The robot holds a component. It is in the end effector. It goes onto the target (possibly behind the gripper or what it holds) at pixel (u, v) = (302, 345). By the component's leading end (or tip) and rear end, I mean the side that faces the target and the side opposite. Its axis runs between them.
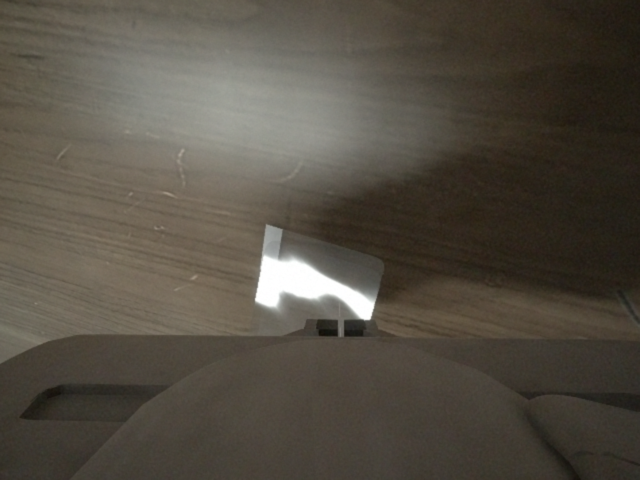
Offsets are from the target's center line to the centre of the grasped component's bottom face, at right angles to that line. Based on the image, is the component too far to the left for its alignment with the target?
No
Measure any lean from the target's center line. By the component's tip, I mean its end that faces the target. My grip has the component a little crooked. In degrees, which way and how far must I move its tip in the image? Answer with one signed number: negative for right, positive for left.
4°
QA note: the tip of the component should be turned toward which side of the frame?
Left
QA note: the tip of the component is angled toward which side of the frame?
Right
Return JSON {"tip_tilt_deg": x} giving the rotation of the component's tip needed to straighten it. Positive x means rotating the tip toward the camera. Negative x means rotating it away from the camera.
{"tip_tilt_deg": 14}
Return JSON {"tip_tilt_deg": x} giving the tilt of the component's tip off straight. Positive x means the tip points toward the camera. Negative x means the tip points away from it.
{"tip_tilt_deg": -14}
